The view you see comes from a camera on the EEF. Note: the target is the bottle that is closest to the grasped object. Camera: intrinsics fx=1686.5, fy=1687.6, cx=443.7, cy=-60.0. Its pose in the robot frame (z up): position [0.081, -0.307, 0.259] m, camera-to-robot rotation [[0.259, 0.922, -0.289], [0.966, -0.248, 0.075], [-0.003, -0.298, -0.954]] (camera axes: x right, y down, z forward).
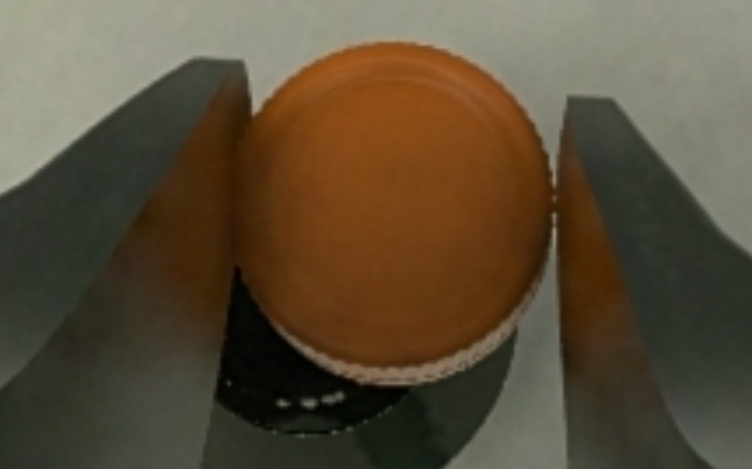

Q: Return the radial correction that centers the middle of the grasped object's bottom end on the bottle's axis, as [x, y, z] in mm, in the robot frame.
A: [1.4, -10.3, 0.0]
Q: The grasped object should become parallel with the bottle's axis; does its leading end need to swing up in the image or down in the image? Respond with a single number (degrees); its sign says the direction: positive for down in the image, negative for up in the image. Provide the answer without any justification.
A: 0
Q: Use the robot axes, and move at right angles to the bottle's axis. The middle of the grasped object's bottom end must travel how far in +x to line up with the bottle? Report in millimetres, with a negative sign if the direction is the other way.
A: 1
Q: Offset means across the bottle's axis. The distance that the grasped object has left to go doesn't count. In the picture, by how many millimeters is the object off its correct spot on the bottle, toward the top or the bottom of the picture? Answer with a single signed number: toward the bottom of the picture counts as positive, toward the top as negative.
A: -4 mm
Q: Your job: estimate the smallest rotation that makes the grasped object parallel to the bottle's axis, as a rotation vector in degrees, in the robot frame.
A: [0, 0, 0]
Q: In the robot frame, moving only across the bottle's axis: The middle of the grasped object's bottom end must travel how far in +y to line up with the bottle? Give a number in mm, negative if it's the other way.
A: -10
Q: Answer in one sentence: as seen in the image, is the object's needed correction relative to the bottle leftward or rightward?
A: Its needed correction is leftward.
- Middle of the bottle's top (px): [296, 272]
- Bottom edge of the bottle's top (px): [293, 402]
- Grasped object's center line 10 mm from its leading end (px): [392, 209]
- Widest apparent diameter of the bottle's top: 258 px
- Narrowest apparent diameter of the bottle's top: 248 px
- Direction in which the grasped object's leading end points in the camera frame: [0.01, 0.30, 0.95]
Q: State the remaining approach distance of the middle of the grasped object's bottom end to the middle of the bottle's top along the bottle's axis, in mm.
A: Can't tell exactly when looking along the axis: roughly 0 to 18 mm. A side view would settle it.
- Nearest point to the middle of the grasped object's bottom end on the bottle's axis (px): [294, 268]
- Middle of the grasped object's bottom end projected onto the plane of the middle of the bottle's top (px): [397, 229]
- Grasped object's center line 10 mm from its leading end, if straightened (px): [393, 209]
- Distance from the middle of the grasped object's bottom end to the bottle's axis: 10 mm
